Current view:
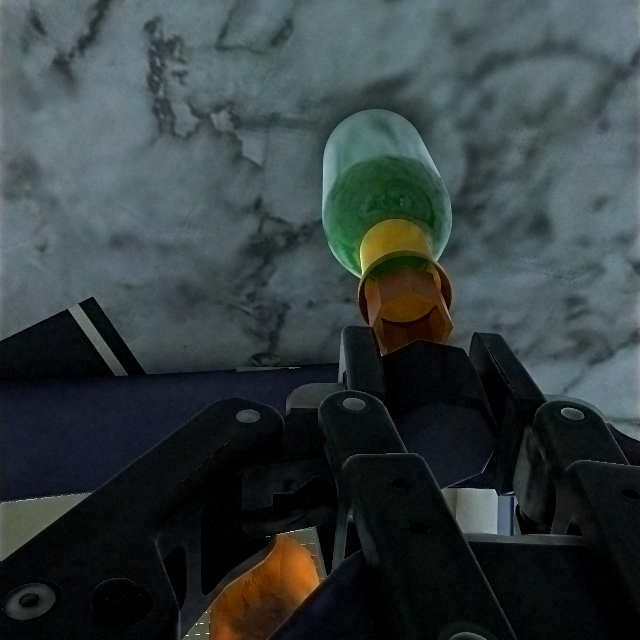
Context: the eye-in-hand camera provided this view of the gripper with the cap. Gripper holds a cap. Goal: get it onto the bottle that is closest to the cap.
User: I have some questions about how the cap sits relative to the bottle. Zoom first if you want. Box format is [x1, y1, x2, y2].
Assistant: [330, 220, 610, 500]
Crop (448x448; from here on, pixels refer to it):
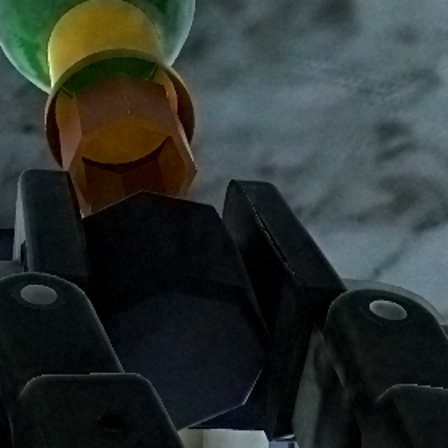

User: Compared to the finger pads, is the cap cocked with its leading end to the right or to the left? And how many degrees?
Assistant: 0 degrees

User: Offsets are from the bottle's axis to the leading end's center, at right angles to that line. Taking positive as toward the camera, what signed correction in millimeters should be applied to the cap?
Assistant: -1.0 mm

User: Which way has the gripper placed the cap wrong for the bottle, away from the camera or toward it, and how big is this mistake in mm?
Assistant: Toward the camera, 1.0 mm.

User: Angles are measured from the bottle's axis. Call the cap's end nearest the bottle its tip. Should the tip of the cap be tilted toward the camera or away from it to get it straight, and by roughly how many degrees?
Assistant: Away from the camera, 4°

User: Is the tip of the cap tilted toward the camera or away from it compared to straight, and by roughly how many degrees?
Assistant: Toward the camera, 4°
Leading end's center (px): (146, 263)
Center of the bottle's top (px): (130, 175)
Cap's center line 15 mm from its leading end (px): (162, 330)
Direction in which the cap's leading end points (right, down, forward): [-0.02, -0.52, 0.85]
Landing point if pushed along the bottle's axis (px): (126, 170)
